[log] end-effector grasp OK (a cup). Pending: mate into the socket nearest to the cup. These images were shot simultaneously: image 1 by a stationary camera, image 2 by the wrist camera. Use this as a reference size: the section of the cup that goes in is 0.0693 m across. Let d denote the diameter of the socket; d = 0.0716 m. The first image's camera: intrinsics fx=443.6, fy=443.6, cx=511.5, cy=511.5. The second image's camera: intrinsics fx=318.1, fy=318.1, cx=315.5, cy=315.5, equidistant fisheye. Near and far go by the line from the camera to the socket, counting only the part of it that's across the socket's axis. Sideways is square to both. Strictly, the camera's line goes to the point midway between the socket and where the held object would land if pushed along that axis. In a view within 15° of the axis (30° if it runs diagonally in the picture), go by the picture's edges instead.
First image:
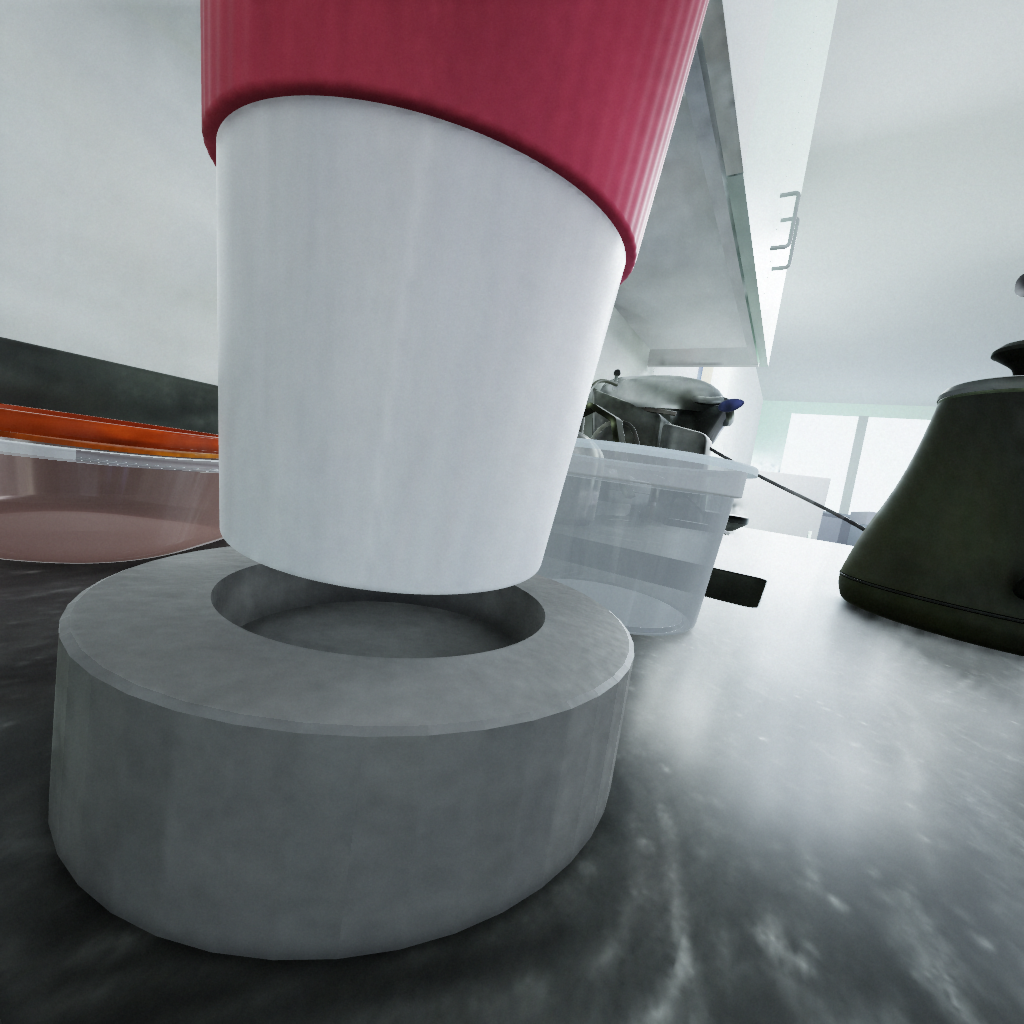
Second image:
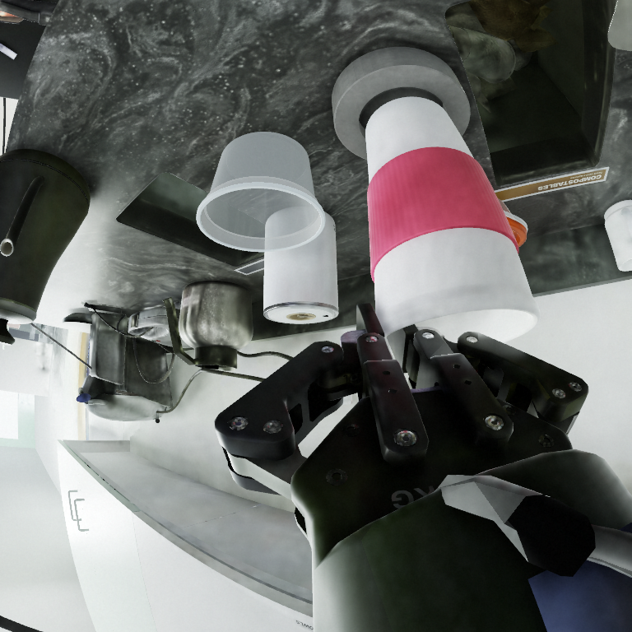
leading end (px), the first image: (395, 537)
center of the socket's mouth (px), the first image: (394, 591)
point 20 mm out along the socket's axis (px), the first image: (405, 507)
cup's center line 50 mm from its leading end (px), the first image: (428, 308)
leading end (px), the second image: (408, 131)
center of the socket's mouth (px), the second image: (403, 121)
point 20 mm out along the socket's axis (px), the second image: (408, 138)
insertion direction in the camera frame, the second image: [-0.02, -0.97, 0.24]
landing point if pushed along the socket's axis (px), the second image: (405, 121)
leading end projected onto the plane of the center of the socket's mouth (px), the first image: (388, 592)
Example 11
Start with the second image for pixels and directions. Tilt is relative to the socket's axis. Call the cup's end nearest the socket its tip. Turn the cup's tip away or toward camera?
toward
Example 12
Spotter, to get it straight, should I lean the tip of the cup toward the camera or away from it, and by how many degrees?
Toward the camera, 5°
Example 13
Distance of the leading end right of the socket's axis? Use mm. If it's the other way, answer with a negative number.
1.8
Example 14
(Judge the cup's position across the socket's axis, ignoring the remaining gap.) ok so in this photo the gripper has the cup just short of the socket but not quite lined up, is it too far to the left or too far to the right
too far to the right
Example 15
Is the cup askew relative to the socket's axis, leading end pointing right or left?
left
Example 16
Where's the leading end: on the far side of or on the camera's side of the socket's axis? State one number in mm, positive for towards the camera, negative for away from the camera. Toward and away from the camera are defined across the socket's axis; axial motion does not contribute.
0.4
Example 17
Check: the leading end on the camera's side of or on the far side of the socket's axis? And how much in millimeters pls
camera's side, 0.4 mm
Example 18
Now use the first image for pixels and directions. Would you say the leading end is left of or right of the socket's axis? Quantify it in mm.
left, 1.3 mm
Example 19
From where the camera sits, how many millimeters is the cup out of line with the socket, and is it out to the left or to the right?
1.3 mm, to the left
